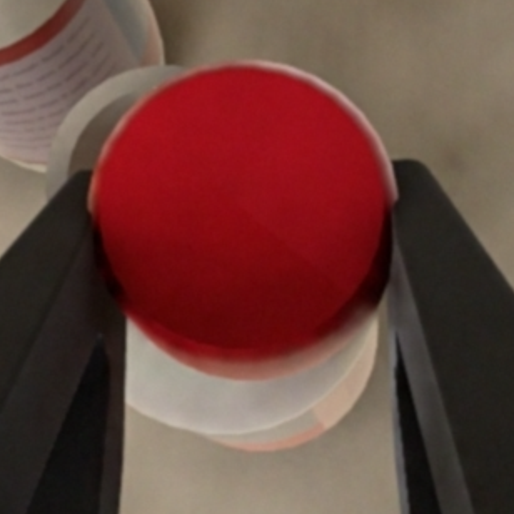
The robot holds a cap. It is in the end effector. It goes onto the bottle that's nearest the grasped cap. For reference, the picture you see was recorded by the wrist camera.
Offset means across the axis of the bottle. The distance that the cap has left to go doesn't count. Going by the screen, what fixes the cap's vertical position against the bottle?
Bring it higher
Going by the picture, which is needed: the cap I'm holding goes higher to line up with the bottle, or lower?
higher
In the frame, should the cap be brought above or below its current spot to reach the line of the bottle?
Above
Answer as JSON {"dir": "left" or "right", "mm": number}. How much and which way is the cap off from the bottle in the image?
{"dir": "right", "mm": 8}
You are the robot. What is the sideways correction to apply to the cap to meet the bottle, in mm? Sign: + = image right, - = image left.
-8 mm
